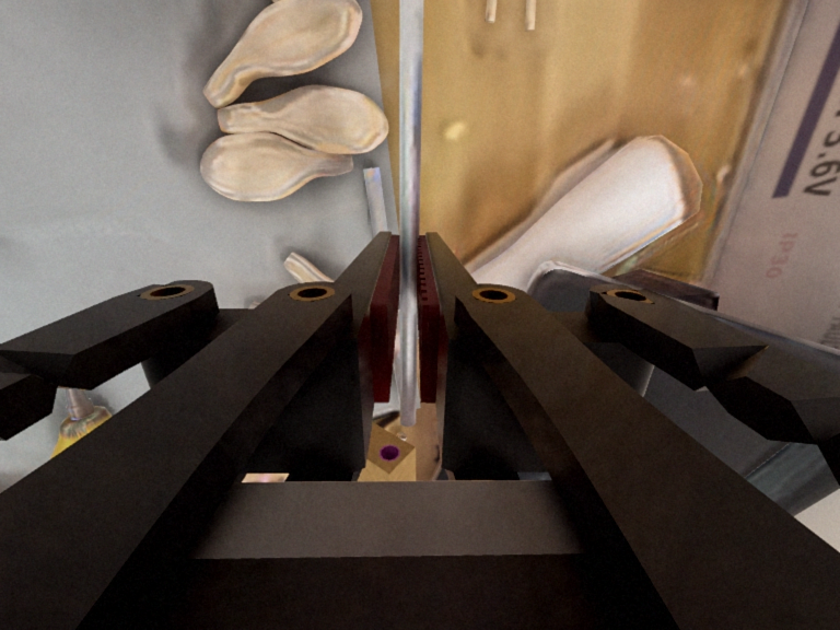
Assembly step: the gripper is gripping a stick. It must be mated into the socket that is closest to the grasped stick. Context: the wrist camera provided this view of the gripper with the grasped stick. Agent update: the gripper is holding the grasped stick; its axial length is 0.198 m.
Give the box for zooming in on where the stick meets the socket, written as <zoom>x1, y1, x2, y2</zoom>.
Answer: <zoom>350, 340, 480, 470</zoom>
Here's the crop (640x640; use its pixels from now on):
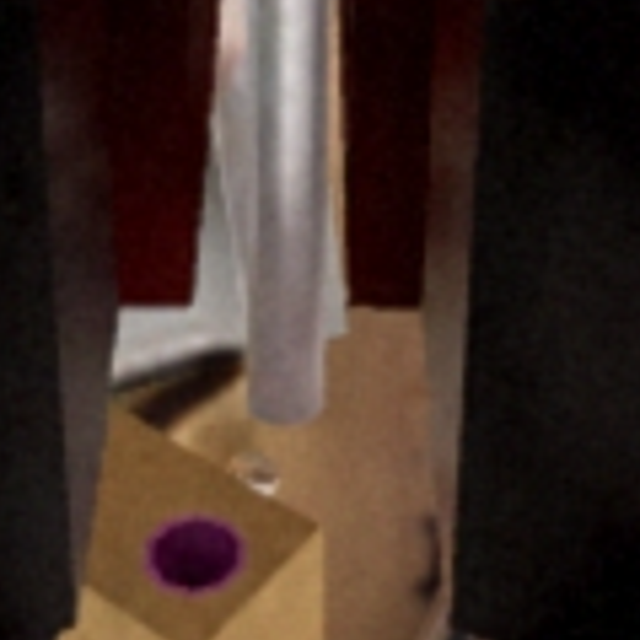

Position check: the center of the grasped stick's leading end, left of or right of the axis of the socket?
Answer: right

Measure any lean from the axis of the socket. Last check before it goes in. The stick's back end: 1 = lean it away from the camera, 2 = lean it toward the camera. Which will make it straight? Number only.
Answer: 2

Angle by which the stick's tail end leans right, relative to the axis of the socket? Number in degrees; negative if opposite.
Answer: +1

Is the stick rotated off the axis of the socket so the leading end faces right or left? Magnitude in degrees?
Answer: left, 1°

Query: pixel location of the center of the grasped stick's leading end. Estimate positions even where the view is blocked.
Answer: (284, 402)

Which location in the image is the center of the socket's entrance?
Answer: (195, 553)

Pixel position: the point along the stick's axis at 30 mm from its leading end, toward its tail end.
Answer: (287, 93)

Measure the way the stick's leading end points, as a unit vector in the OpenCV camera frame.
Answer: [-0.02, 0.94, 0.33]

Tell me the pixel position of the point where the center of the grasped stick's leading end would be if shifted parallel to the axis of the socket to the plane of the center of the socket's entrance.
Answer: (286, 551)

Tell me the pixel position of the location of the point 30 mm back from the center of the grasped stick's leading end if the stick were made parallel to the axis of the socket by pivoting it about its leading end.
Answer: (282, 109)

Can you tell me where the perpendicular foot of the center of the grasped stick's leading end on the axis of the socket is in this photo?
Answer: (189, 404)
